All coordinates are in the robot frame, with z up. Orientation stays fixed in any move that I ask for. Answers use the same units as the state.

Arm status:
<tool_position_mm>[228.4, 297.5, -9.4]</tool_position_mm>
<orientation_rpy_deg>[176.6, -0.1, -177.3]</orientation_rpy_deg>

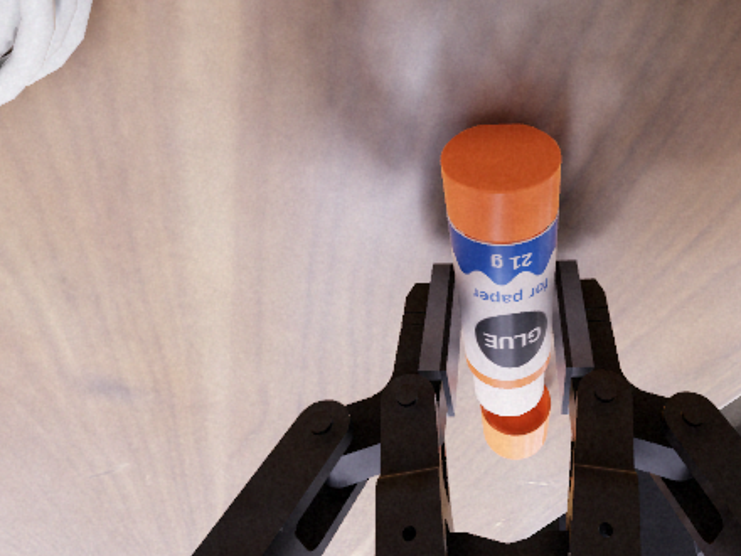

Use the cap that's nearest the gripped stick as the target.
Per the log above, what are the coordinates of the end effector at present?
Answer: [228.4, 297.5, -9.4]
